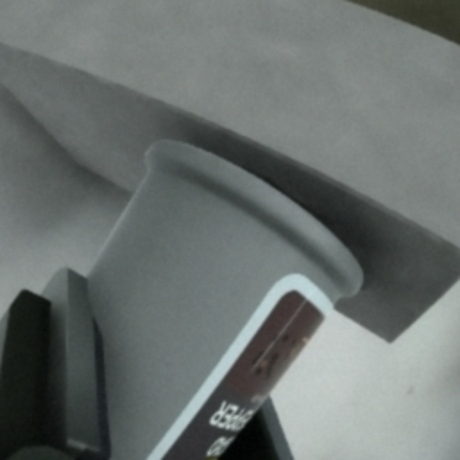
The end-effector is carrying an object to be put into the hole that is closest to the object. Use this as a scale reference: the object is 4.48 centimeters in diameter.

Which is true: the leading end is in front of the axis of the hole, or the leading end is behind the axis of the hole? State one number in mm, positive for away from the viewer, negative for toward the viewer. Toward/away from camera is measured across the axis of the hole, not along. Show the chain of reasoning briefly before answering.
Leading end at (259,211), hole at (278,228)
Gap along the axis ≈ 3.2 mm
Pushed straight in, it lands at (268,197)
Its miss has a component of 19.9 px toward the viewer
Scale that way ≈ 1.53 px/mm
Offset = 19.9 / 1.53 = 13.0 mm
=> -13.0
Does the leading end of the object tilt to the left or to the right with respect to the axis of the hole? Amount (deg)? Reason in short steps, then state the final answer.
Leading end at (259,211)
30 mm back along its center line: (164,349)
If it were straight, that would be at (165,352)
The difference has a component of 2.7 px to the left
At about 5.67 px/mm, that's 2.7 / 5.67 = 0.5 mm
Its back end leans asin(0.5 / 30) = 1° that way, so its leading end points to the right
=> right, 1 deg
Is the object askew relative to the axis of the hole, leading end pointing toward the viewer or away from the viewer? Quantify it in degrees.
toward, 6 deg
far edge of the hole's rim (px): (263,248)
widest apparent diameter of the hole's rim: 222 px
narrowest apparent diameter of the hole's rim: 64 px
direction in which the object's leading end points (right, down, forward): [0.57, -0.82, -0.02]
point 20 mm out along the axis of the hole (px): (226,309)
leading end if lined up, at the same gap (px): (270,241)
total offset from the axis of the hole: 14.0 mm
